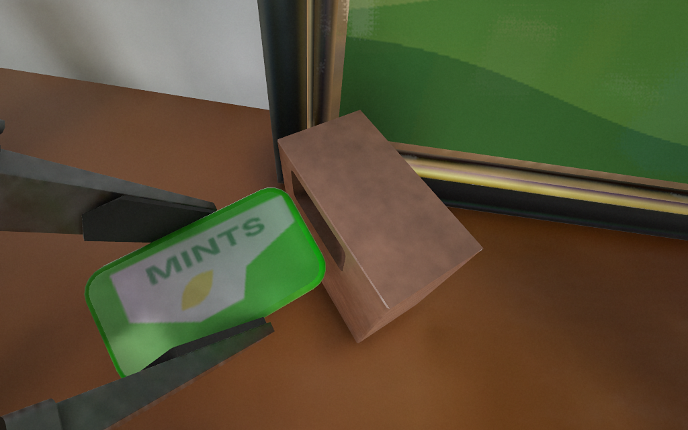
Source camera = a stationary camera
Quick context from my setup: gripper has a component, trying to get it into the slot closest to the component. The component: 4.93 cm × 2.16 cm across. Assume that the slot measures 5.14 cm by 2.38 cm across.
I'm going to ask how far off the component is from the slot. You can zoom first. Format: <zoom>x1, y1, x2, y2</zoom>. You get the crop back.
<zoom>0, 50, 380, 430</zoom>
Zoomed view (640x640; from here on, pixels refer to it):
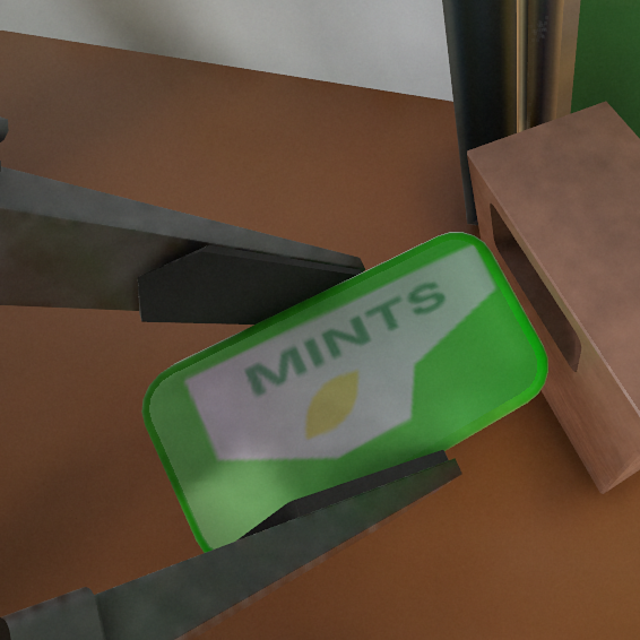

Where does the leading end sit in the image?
(517, 302)

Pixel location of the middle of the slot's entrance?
(532, 286)

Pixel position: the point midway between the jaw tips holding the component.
(372, 382)

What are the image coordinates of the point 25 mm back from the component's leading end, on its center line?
(434, 347)

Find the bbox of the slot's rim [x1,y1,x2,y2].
[488, 198, 582, 375]

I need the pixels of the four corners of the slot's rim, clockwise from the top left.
(488, 198), (582, 343), (575, 375), (494, 245)

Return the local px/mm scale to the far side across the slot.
0.8

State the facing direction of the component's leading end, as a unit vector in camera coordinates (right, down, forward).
[0.86, -0.46, 0.21]

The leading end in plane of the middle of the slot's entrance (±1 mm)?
No

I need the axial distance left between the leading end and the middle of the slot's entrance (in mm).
6.3

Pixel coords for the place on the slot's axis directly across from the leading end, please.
(512, 296)

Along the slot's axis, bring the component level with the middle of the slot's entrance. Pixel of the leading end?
(537, 293)

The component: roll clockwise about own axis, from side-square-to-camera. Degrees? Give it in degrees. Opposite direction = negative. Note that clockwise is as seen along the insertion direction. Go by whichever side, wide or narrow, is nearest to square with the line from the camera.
-7.1

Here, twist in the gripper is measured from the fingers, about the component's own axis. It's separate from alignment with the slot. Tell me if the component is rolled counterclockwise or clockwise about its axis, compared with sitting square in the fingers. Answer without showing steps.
Clockwise

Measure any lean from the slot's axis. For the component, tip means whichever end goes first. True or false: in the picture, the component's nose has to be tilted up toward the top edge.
False

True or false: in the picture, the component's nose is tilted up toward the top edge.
True

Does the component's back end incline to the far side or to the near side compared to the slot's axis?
Far side

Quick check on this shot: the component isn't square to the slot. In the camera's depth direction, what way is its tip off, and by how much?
Toward the camera, 6.8°

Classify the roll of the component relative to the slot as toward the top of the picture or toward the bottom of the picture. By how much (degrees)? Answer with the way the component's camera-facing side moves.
18.2° down

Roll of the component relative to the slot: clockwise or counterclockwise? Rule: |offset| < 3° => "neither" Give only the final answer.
Clockwise

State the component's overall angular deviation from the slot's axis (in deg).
7.2
